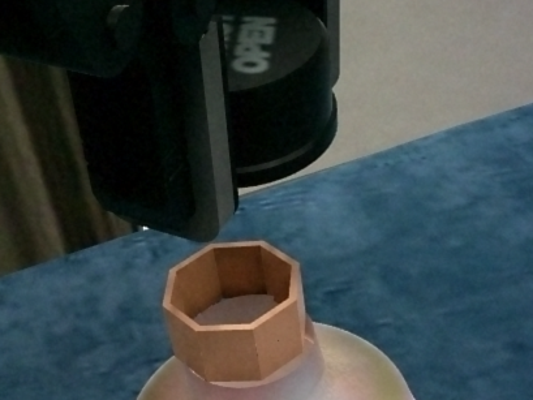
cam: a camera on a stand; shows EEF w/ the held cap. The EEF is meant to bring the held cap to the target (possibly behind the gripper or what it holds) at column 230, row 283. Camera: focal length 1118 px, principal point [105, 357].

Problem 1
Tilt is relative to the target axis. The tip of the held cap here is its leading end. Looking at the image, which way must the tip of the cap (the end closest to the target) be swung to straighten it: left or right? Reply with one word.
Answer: right
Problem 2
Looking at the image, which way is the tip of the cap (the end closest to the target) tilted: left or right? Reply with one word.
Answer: left
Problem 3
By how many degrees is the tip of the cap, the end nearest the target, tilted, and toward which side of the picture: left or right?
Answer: 3° to the left
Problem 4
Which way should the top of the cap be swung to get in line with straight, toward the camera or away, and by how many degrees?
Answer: Away from the camera, 3°
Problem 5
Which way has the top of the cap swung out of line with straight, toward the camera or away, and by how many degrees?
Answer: Toward the camera, 3°
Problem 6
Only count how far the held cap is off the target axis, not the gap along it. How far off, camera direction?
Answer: 1.9 mm too close to the camera.
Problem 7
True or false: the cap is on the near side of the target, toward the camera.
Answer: True
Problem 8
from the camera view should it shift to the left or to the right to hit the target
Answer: to the left
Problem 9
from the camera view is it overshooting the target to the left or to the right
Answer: to the right
